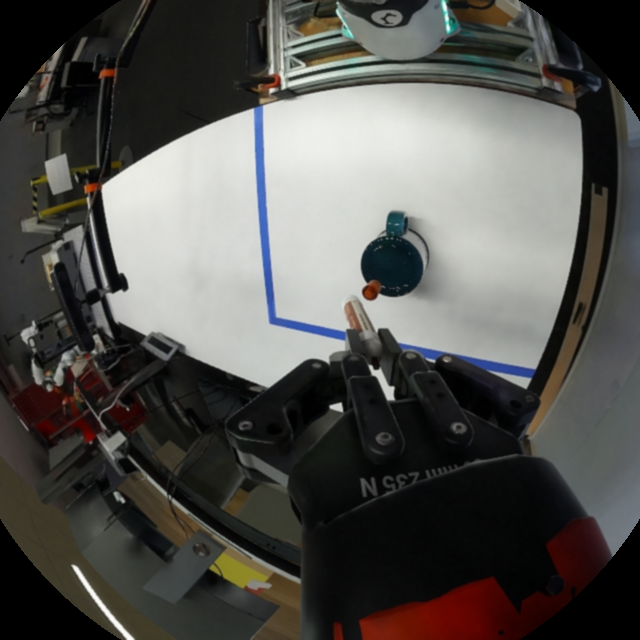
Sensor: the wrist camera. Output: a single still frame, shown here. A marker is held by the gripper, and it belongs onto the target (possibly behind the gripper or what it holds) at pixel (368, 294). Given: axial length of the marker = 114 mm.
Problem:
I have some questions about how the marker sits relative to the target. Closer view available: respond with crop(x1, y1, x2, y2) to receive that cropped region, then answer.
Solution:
crop(300, 250, 400, 350)
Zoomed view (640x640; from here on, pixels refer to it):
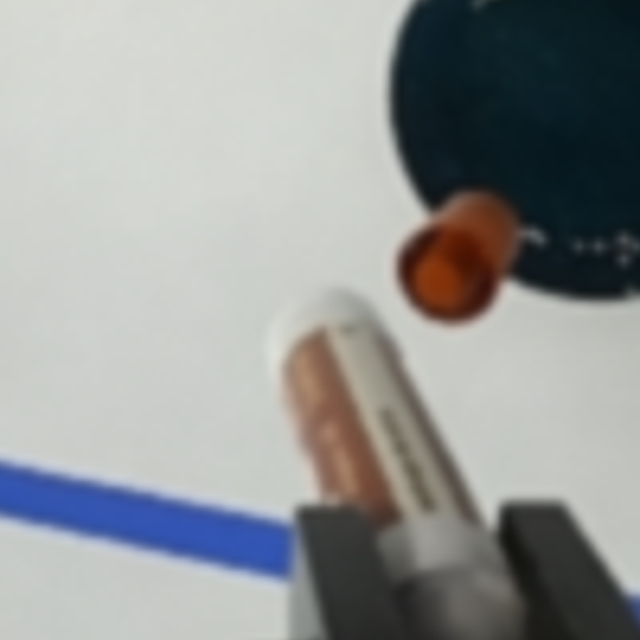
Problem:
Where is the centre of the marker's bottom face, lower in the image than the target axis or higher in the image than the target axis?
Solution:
Higher
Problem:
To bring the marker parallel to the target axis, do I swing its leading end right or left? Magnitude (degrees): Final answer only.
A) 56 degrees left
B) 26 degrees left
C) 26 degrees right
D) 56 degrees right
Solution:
C
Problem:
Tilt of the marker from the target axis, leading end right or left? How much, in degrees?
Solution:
26 degrees left
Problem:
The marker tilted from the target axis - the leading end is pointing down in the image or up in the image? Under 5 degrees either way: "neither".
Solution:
Down
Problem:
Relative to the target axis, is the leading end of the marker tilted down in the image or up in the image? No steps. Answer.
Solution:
Down
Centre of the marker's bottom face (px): [327, 344]
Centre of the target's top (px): [438, 287]
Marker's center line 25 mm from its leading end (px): [351, 402]
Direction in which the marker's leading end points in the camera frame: [-0.02, -0.37, 0.93]
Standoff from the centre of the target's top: 33.9 mm
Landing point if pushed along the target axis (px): [394, 265]
